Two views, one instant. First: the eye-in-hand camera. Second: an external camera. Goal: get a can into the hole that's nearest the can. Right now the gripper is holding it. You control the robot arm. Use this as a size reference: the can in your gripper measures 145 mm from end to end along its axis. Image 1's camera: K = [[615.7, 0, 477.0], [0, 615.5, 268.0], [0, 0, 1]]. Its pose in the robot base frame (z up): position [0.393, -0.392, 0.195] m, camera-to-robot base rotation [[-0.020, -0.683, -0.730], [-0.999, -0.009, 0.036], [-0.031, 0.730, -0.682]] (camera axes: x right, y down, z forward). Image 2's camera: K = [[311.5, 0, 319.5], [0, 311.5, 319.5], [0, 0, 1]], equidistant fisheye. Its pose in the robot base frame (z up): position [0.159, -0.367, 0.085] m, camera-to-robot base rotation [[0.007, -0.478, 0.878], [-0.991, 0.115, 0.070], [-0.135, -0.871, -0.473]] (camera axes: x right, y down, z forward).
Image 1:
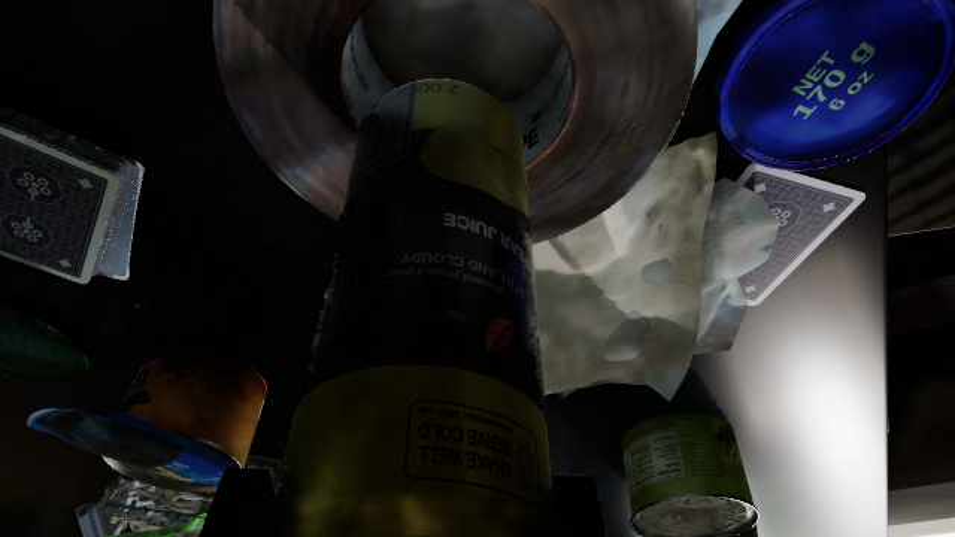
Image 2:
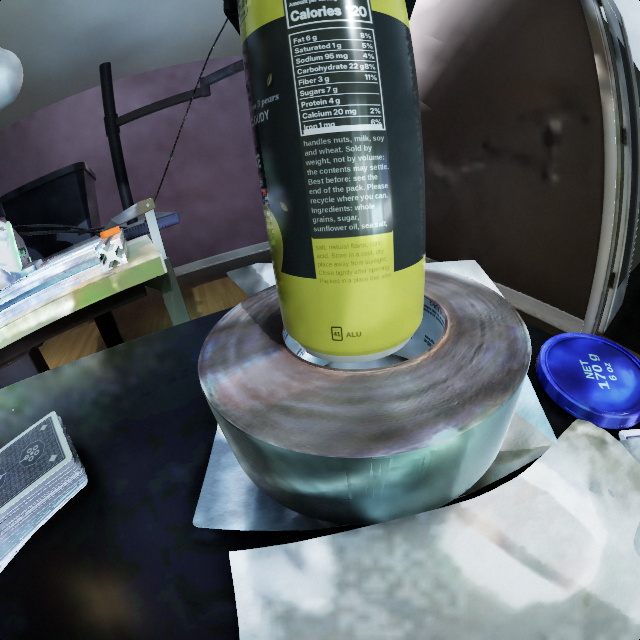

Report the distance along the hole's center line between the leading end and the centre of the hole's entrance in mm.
5.1 mm
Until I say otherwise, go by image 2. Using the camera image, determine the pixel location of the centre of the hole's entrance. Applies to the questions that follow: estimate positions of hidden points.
(362, 318)
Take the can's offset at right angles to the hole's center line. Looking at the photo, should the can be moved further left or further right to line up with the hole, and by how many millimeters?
Further right, 4.4 mm
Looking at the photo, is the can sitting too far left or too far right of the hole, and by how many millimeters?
Too far left, 4.4 mm
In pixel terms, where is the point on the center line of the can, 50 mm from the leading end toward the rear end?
(344, 204)
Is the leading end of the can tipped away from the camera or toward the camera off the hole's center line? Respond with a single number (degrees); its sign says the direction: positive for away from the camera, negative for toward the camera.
0.4
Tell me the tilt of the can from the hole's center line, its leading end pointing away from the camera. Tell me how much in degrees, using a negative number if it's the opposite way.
0.4
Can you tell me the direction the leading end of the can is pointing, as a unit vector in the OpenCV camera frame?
[0.11, 0.87, 0.48]
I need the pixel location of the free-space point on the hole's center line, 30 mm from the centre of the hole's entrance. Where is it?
(357, 256)
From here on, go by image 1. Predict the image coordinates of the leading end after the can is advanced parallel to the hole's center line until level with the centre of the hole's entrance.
(442, 132)
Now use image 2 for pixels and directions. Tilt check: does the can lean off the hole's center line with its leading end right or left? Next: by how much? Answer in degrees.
Left, 1.7°
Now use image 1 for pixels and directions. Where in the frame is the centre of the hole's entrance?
(456, 91)
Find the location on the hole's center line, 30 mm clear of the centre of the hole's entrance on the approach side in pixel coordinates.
(450, 146)
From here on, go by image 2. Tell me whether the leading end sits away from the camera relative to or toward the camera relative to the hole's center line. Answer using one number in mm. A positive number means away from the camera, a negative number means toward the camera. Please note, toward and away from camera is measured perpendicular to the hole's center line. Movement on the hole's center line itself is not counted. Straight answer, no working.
-16.3
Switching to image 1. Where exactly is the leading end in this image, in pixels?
(441, 141)
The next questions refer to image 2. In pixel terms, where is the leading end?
(353, 327)
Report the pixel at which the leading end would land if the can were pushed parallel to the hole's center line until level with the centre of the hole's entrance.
(354, 338)
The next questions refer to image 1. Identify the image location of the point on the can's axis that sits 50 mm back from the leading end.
(434, 245)
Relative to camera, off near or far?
Far
